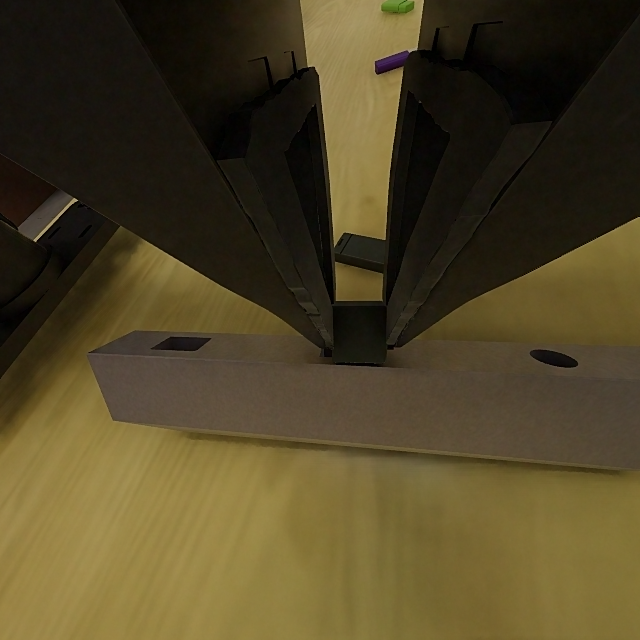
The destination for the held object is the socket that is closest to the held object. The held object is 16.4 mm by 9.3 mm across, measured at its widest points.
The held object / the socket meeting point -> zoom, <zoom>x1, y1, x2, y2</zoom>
<zoom>310, 270, 450, 410</zoom>
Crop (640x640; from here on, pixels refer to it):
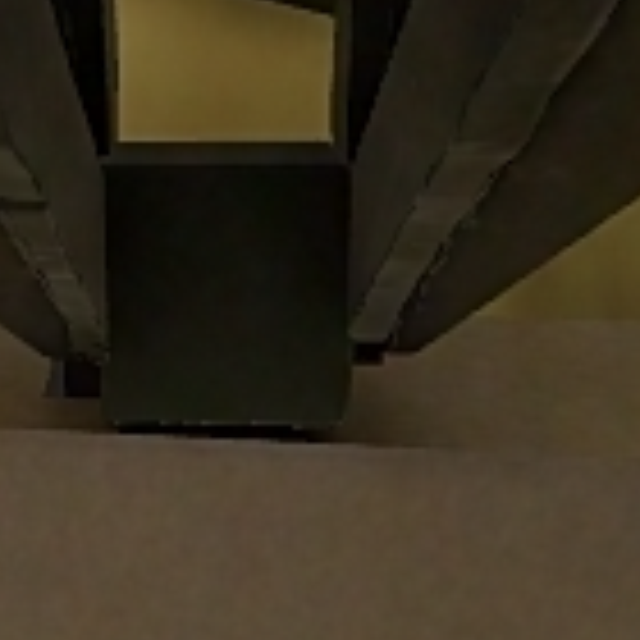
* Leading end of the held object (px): [223, 400]
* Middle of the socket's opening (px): [174, 365]
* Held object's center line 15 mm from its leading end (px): [224, 189]
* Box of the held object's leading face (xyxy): [101, 372, 349, 431]
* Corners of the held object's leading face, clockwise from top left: [113, 372], [335, 377], [349, 431], [101, 425]
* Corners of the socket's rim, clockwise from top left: [62, 328], [294, 336], [303, 408], [42, 396]

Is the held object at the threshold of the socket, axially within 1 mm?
Yes
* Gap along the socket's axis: 0.8 mm
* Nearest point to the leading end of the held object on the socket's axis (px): [174, 356]
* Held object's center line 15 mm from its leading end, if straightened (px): [228, 195]
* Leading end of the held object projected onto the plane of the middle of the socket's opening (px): [222, 409]

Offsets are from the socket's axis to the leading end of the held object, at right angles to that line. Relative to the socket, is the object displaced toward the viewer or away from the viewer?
Toward the viewer

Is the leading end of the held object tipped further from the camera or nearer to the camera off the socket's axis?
Nearer

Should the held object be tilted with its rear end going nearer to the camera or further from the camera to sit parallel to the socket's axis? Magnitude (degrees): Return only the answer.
Nearer, 6.0°

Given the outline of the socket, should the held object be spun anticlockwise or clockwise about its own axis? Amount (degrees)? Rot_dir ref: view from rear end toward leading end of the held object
Clockwise, 0.5°

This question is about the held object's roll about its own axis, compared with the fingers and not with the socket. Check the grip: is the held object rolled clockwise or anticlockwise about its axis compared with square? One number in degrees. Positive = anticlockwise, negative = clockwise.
0.1
